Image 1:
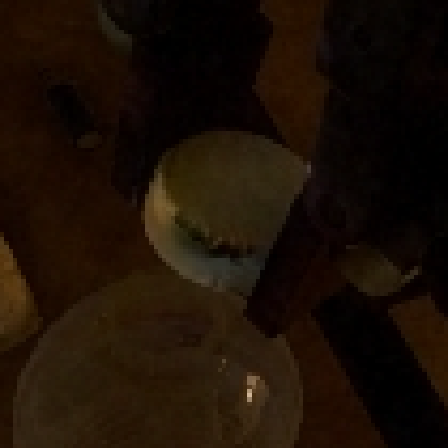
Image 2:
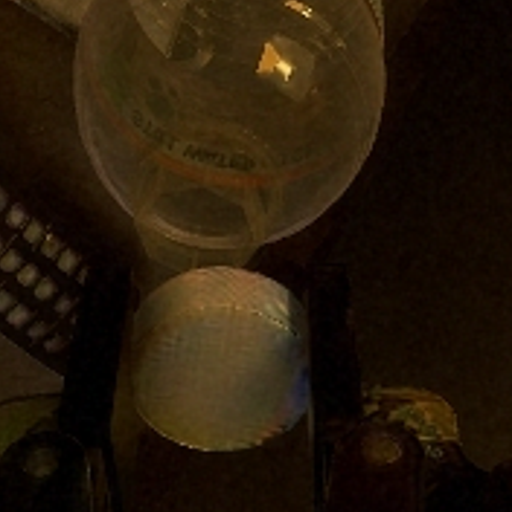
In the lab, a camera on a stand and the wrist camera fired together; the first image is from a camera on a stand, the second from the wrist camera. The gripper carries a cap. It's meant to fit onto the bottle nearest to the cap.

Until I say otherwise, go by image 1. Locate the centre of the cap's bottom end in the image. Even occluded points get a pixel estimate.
[232, 226]
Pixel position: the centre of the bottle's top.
[166, 310]
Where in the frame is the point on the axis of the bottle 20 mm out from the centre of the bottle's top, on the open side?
[166, 256]
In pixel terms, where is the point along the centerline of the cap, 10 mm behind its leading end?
[247, 192]
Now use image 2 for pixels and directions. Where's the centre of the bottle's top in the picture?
[197, 231]
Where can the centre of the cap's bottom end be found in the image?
[222, 342]
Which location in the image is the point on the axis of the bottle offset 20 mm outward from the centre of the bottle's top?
[181, 306]
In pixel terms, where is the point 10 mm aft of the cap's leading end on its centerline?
[221, 383]
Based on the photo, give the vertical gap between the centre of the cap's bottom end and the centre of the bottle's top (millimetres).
34 mm
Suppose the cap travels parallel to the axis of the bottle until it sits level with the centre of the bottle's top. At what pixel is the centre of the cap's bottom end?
[246, 206]
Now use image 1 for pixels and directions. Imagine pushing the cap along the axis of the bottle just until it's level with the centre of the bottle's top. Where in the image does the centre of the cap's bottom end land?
[222, 321]
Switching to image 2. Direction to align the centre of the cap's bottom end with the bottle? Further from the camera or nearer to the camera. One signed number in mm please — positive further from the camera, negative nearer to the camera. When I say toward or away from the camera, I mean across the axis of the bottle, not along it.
+8
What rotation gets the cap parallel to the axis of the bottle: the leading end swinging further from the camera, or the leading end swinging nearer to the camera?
nearer
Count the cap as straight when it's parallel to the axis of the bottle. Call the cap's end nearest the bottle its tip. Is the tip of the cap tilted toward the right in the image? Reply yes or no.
no
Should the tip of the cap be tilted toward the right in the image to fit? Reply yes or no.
yes
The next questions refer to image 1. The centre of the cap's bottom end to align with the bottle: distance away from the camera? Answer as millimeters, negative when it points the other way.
+2
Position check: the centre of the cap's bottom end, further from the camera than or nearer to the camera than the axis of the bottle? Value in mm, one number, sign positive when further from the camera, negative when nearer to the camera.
-2
